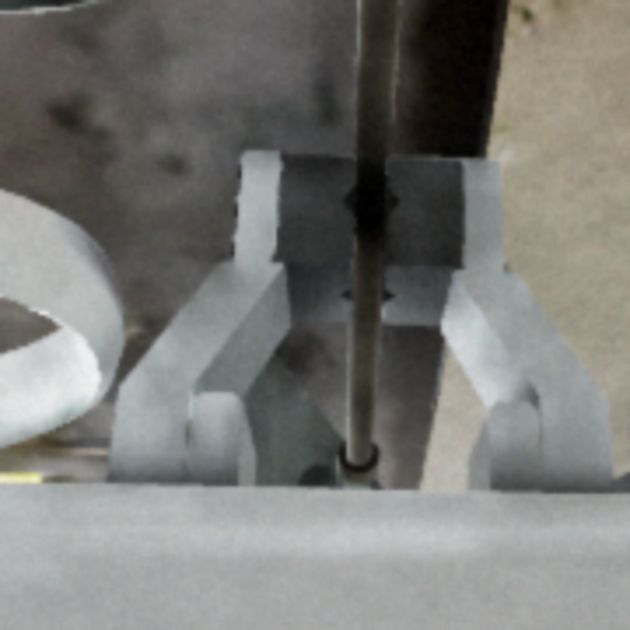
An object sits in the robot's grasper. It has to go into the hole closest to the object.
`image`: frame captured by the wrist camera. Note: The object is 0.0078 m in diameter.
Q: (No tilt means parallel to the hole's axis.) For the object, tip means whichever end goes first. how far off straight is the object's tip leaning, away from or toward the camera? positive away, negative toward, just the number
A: -9°
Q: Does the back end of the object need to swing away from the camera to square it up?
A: No
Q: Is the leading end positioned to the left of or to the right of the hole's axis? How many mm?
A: 6.9 mm right
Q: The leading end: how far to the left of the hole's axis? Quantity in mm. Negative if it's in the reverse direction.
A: -6.9
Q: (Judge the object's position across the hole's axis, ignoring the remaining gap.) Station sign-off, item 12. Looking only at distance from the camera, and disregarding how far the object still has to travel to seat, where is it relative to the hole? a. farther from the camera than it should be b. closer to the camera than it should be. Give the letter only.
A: a
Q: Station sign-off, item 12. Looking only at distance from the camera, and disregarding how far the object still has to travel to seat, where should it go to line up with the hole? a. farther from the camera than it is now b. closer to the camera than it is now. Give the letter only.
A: b
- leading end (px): x=358, y=465
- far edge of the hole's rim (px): x=321, y=463
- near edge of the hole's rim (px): x=320, y=508
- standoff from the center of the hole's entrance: 2.1 mm
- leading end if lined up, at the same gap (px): x=321, y=482
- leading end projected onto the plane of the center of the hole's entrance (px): x=358, y=469
